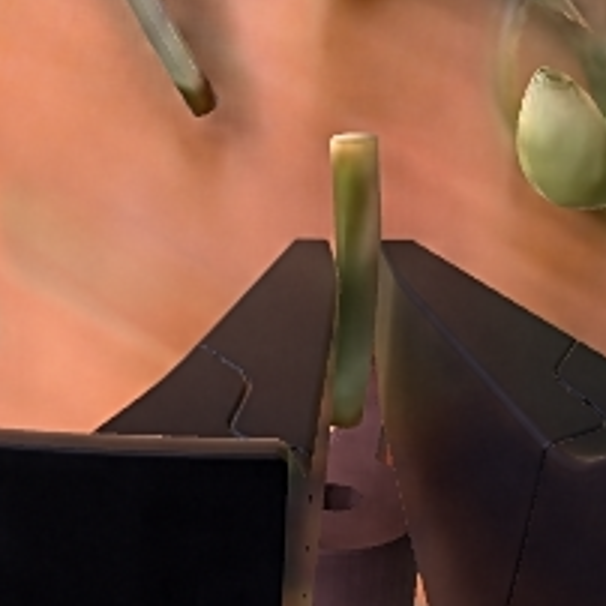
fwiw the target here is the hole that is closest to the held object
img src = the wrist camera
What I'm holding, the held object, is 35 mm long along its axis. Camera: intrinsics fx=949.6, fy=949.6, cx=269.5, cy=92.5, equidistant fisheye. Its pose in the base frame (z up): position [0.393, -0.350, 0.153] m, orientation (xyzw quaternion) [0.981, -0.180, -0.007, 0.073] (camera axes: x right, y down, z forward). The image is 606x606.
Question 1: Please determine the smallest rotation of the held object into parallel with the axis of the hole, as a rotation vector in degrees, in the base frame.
[-1, 0, -1]
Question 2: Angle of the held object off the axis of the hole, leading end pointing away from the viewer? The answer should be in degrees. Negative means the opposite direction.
1
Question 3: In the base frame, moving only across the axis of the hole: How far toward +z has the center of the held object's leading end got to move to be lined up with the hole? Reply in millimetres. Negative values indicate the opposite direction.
4
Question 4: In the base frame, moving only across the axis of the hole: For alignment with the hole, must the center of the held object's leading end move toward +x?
No
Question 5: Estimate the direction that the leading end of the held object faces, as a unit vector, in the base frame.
[-0.37, -0.93, -0.01]
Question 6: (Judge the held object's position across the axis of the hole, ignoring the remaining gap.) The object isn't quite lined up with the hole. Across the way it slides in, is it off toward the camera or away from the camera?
away
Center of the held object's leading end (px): (342, 419)
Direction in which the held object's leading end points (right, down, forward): [-0.02, 0.99, 0.16]
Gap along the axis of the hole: 8 mm
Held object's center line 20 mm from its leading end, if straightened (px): (352, 262)
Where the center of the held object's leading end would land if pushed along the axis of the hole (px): (338, 478)
